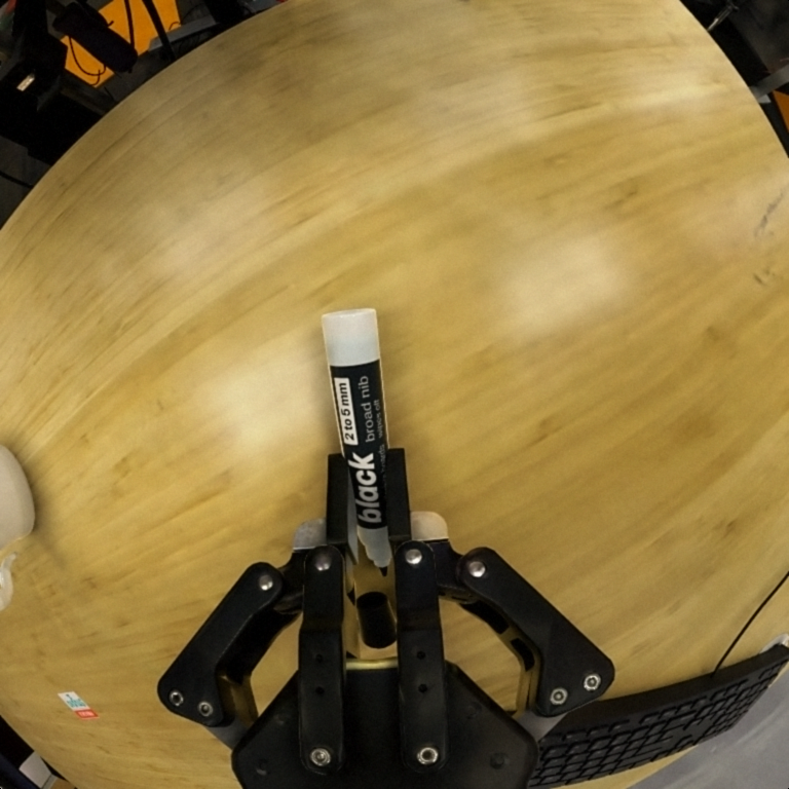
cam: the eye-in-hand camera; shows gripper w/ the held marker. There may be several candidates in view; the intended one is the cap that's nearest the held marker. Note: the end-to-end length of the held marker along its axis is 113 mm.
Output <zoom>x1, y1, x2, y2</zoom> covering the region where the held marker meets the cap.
<zoom>330, 510, 460, 640</zoom>
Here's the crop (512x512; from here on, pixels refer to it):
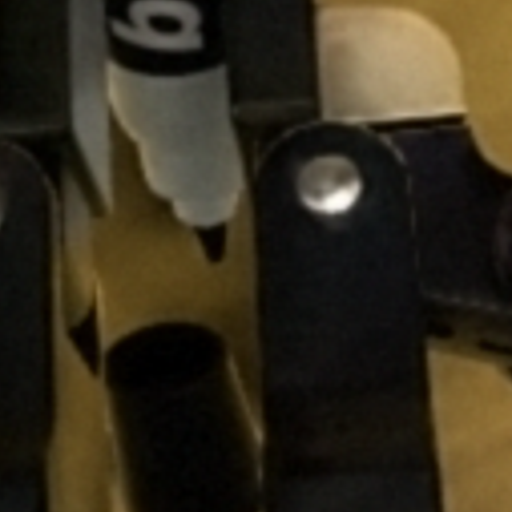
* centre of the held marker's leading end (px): (214, 254)
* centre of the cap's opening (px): (163, 358)
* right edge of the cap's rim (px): (218, 347)
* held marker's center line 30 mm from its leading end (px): (182, 49)
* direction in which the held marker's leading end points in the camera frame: [0.09, 0.95, 0.30]
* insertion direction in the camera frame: [0.16, 0.98, 0.12]

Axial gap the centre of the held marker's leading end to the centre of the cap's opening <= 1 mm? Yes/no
no
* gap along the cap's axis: 13.7 mm
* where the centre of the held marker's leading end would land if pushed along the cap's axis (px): (234, 346)

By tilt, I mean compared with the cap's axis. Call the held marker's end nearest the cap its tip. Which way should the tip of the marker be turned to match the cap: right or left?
Right

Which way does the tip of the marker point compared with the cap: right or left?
Left

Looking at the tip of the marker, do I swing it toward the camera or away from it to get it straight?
Toward

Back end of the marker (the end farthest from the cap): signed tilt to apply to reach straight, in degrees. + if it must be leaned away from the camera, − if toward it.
11°
